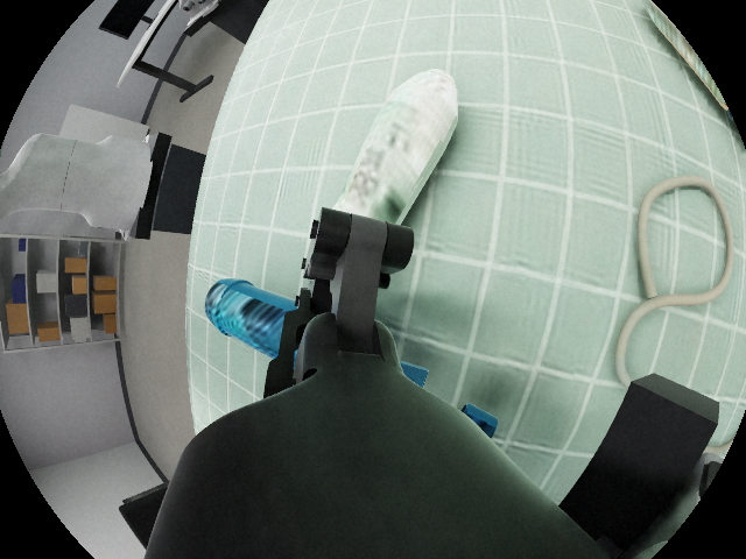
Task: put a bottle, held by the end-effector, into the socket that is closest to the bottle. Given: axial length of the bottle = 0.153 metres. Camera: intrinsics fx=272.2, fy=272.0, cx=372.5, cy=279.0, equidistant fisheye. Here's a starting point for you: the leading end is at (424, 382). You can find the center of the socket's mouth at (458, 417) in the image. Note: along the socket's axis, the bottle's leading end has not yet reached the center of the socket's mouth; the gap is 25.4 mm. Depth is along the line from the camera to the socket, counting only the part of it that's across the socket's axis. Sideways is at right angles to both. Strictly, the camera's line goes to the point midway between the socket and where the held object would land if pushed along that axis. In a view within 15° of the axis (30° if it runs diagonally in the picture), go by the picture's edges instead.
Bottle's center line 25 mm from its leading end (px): (380, 367)
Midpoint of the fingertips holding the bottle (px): (311, 334)
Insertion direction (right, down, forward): [0.84, 0.40, -0.37]
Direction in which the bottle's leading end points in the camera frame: [0.91, 0.24, -0.33]
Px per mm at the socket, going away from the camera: 0.3
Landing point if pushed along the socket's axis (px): (467, 403)
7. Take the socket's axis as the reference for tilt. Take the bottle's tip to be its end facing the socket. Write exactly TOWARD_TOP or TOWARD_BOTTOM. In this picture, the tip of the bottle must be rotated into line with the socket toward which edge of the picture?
TOWARD_BOTTOM
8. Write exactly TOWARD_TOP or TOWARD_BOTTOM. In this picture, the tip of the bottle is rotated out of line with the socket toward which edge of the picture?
TOWARD_TOP
